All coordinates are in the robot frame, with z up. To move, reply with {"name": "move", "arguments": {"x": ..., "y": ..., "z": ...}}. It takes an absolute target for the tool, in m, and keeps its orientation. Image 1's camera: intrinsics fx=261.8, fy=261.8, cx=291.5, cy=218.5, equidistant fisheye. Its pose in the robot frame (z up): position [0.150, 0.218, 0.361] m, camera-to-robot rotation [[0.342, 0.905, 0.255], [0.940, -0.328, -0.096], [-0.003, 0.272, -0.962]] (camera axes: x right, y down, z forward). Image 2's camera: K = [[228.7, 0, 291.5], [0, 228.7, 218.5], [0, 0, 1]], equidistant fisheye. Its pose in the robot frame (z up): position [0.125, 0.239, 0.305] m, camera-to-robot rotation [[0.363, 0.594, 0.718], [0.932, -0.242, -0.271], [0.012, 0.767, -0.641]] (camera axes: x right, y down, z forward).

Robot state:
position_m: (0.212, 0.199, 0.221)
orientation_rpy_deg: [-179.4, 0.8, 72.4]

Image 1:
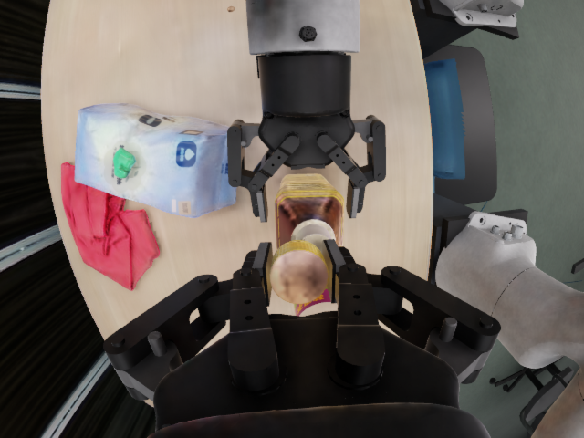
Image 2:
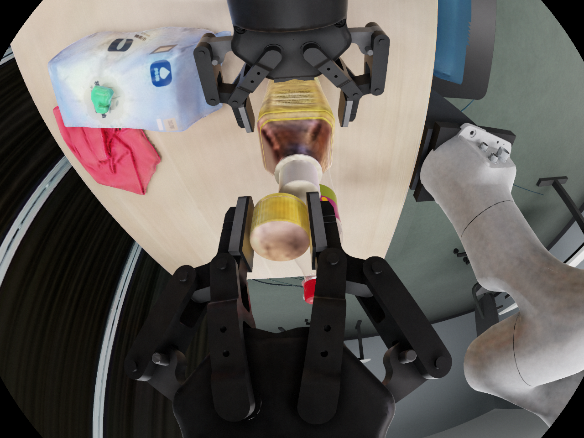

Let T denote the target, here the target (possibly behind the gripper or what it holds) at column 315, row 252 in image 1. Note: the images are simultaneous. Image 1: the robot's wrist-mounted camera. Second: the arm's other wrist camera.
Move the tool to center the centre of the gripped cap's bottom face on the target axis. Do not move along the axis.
{"name": "move", "arguments": {"x": 0.212, "y": 0.211, "z": 0.221}}
